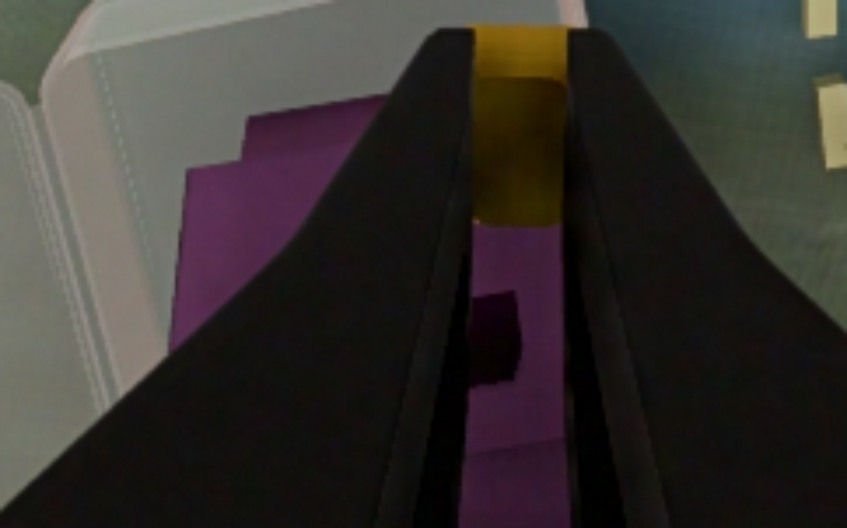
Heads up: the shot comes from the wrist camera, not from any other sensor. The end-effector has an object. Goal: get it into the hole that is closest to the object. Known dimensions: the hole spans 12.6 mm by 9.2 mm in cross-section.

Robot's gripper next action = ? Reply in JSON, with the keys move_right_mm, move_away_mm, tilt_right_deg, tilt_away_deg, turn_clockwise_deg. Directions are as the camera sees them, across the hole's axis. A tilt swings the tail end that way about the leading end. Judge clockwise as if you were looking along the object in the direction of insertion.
{"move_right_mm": -7.2, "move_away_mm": 8.3, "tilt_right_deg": -6, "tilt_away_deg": 0, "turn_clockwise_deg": -8}
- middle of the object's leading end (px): [518, 209]
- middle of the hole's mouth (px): [450, 344]
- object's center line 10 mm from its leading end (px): [520, 111]
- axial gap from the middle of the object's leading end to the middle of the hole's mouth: 24.1 mm
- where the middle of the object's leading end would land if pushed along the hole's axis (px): [545, 410]
